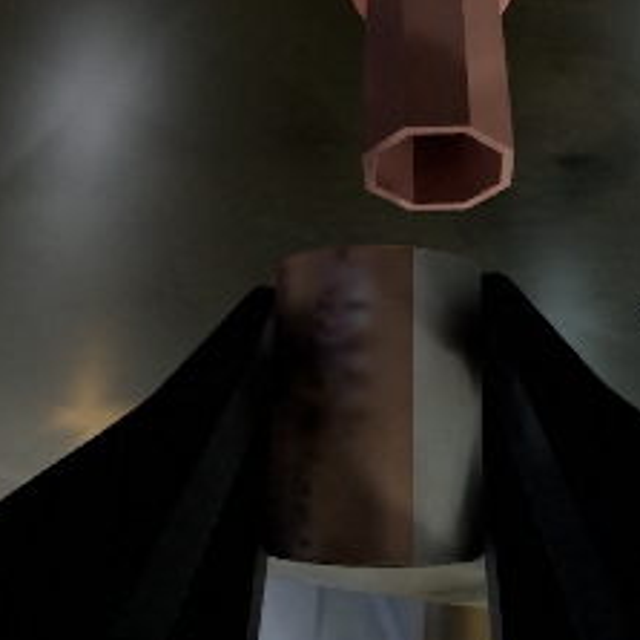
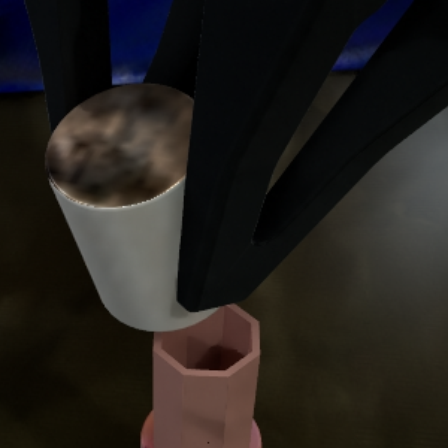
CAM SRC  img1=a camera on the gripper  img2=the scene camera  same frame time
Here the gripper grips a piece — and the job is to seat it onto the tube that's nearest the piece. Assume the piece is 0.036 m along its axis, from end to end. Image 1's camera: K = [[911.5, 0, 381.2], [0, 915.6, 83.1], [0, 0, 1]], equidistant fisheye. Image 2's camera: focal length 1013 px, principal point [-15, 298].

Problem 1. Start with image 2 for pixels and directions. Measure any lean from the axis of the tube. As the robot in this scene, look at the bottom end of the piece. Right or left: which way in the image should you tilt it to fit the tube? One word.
left

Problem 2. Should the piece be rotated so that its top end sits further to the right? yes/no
yes

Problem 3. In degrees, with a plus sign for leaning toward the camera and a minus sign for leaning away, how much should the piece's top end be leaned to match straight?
-10°

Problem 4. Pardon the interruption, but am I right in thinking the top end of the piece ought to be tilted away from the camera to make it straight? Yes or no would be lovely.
Yes

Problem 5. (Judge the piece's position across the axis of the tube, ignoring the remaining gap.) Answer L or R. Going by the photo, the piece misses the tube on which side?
L

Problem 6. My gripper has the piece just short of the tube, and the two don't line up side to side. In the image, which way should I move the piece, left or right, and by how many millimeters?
Right, 7 mm

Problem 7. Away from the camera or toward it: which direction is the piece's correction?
Toward the camera.

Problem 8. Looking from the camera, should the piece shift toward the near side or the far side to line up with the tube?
Near side
